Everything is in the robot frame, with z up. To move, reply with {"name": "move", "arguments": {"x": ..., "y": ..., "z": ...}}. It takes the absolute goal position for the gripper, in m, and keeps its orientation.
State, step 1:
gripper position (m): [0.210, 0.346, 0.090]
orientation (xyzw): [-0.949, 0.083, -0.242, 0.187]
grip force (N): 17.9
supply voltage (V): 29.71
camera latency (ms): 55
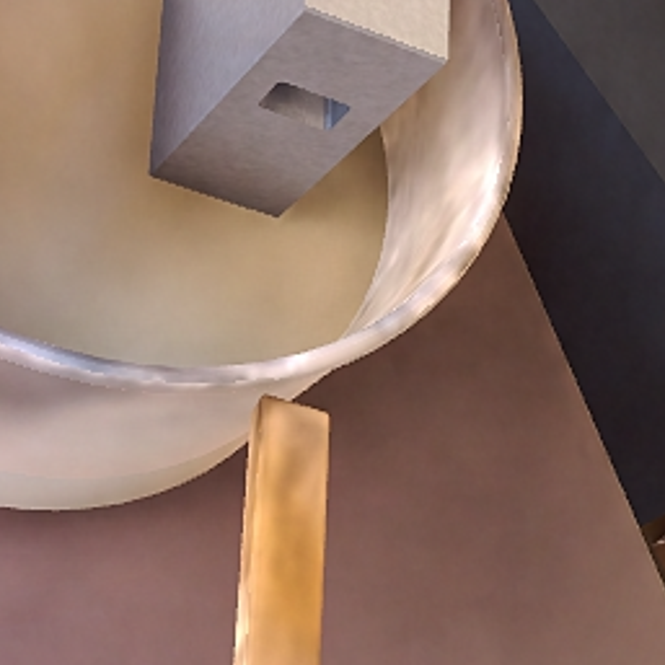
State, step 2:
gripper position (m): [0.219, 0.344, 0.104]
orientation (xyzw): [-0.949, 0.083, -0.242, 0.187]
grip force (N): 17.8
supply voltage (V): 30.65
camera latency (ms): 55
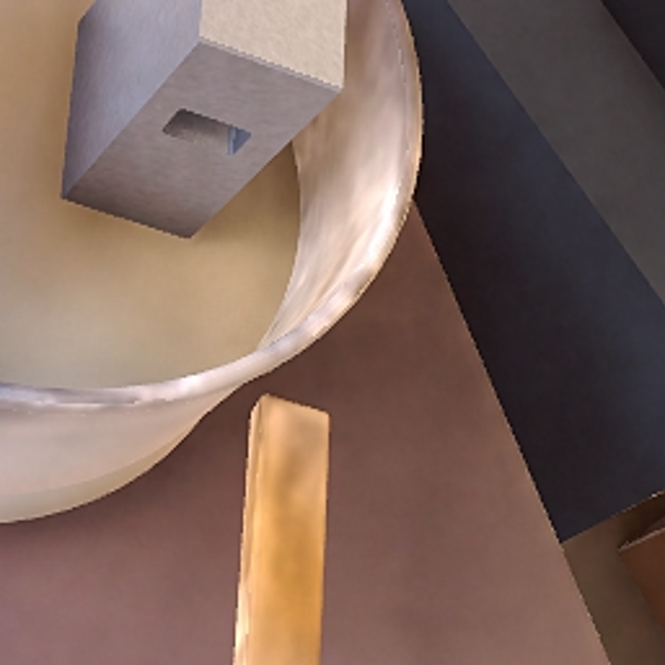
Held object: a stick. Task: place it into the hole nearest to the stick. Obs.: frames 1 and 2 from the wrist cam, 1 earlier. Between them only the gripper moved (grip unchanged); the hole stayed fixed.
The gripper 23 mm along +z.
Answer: {"name": "move", "arguments": {"x": 0.219, "y": 0.344, "z": 0.127}}
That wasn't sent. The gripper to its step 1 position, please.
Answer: {"name": "move", "arguments": {"x": 0.210, "y": 0.346, "z": 0.090}}
